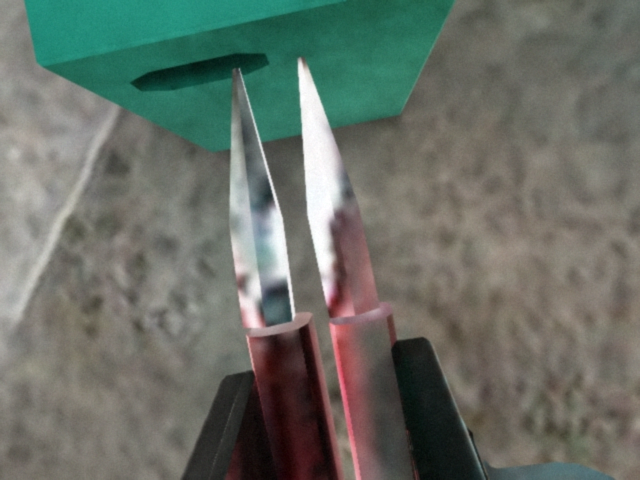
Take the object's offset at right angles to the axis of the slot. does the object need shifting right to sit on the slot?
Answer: no
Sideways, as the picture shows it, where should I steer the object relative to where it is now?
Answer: Further left
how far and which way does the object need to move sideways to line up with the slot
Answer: 10.8 mm left
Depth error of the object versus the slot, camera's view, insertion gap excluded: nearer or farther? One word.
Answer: nearer
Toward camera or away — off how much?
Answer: 2.3 mm toward the camera.
